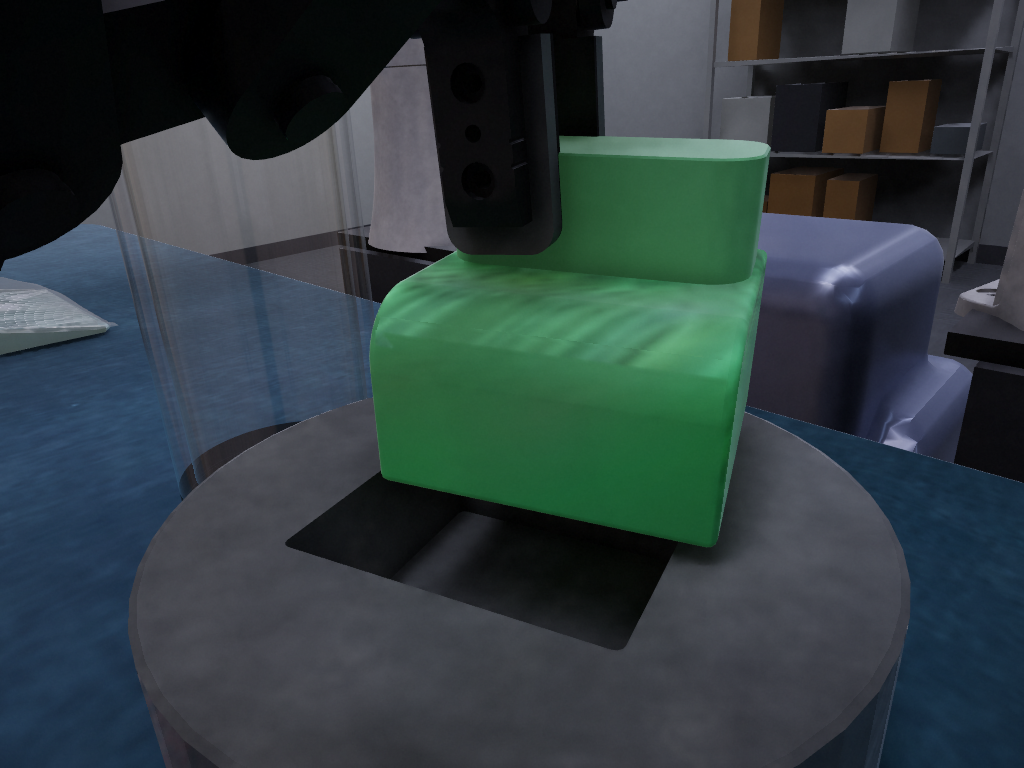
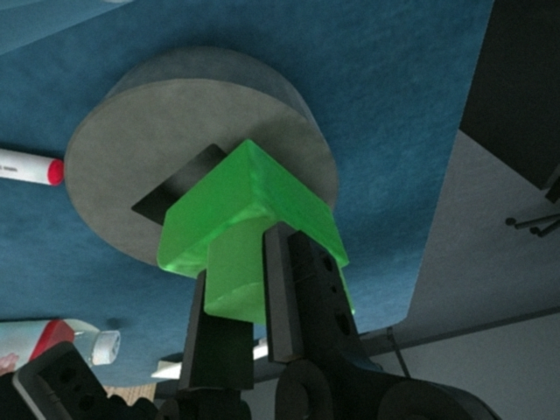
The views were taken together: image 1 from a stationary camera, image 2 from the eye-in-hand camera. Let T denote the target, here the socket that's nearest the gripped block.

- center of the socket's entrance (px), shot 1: [515, 501]
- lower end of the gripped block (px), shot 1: [580, 438]
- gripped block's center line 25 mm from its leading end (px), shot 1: [582, 330]
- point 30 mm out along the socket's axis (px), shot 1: [508, 361]
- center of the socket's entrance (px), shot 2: [218, 212]
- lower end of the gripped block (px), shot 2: [252, 207]
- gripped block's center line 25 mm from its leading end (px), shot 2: [256, 247]
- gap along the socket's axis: 6 mm
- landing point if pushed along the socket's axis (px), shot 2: [252, 200]
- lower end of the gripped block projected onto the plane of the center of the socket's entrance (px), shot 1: [580, 462]

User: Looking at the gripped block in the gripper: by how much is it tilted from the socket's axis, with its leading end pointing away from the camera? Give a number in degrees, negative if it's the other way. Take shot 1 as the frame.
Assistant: 3

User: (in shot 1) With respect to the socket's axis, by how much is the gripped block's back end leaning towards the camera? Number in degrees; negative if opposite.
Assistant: 3

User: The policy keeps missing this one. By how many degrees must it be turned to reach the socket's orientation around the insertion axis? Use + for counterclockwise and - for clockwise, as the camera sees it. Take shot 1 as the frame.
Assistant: -6°

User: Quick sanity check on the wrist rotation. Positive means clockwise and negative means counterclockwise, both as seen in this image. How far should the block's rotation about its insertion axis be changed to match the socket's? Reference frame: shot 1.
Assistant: 6°

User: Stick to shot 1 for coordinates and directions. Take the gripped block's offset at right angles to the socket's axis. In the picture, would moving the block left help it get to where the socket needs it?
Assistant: Yes

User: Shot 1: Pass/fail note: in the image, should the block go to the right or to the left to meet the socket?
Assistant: To the left

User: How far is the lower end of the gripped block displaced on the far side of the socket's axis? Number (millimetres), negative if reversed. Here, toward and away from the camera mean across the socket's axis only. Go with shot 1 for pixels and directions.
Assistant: 16

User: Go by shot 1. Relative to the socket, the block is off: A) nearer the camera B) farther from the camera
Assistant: B

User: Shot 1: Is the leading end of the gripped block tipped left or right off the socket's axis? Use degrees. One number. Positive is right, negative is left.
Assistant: -1

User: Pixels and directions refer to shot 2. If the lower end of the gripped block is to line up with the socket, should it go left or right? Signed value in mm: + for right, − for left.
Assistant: -19

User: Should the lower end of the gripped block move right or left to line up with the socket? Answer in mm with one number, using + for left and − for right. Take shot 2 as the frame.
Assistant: 19
